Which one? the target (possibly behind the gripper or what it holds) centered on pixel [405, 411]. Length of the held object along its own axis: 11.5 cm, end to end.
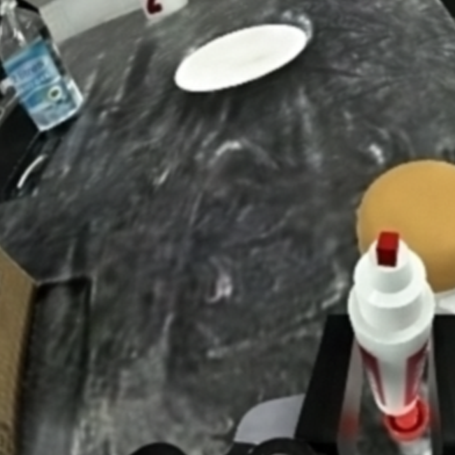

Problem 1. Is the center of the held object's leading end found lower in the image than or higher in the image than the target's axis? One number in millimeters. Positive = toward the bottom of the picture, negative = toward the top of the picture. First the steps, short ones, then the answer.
Leading end at (396, 395), target at (405, 411)
Gap along the axis ≈ 2.2 mm
Pushed straight on, it lands at (396, 397)
Its miss has a component of 14.6 px toward the top of the picture
Scale that way ≈ 2.33 px/mm
Offset = 14.6 / 2.33 = 6.3 mm
So: -6.3
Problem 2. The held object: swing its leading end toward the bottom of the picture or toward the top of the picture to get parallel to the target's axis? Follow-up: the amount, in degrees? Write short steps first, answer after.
Leading end at (396, 395)
50 mm back along its center line: (394, 362)
If it were straight, that would be at (388, 350)
The difference has a component of 12.0 px toward the bottom of the picture
At about 3.18 px/mm, that's 12.0 / 3.18 = 3.8 mm
Its upper end leans asin(3.8 / 50) = 4° that way, so its leading end points toward the top of the picture
So: Down, 4 degrees
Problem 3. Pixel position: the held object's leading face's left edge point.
(375, 395)
